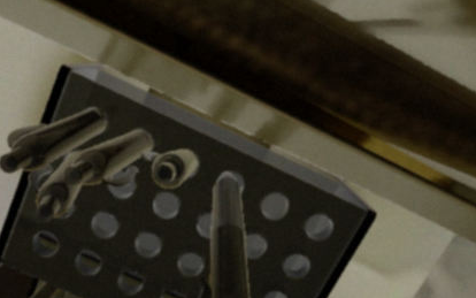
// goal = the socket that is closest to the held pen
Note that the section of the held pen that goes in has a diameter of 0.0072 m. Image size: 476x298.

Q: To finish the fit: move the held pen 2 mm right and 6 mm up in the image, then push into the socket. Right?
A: Not yet. That move goes the wrong way. Swing the held pen's back end 11° up in the image, pivoting on its leading end. Shift the held pen 2 mm right and 6 mm down in the image. Then guide it straight in.
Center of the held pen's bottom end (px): [226, 175]
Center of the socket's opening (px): [230, 185]
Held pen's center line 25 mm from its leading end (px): [227, 200]
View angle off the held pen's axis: 21°
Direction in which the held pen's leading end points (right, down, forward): [0.07, -0.49, 0.87]
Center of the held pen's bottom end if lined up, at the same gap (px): [230, 190]
